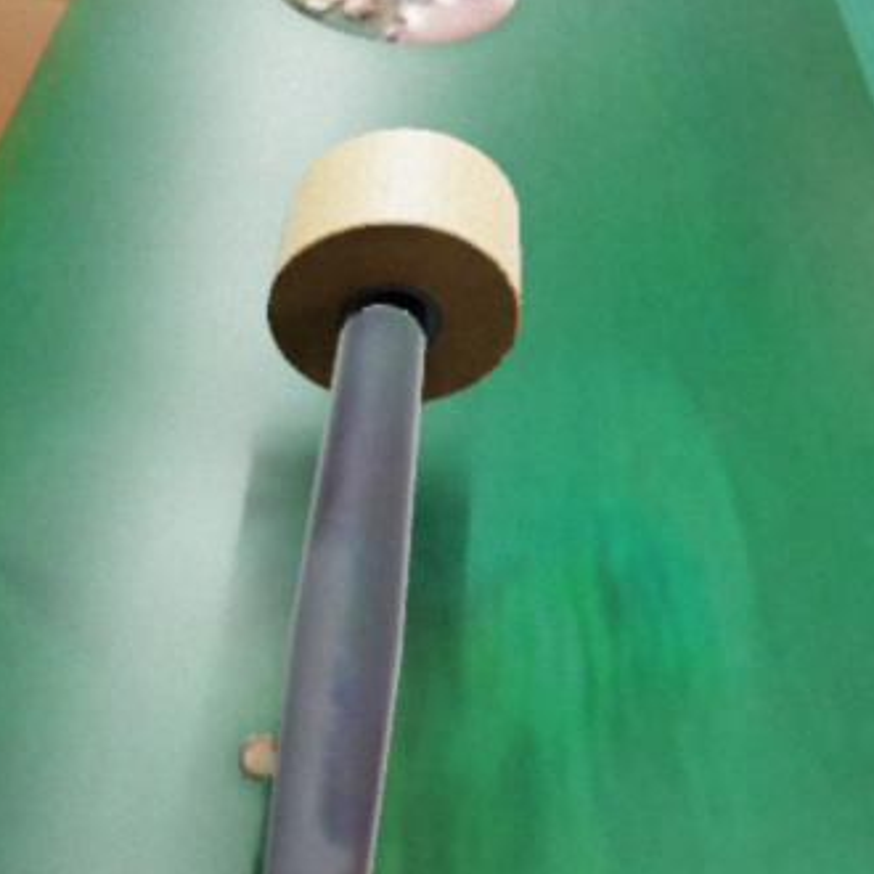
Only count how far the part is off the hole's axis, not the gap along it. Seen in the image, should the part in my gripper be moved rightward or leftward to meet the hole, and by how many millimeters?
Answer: Rightward, 1.5 mm
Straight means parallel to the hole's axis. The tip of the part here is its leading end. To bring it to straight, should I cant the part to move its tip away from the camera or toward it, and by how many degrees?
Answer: Tip toward the camera, 6.7°
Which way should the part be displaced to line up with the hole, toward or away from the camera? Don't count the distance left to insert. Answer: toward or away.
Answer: away
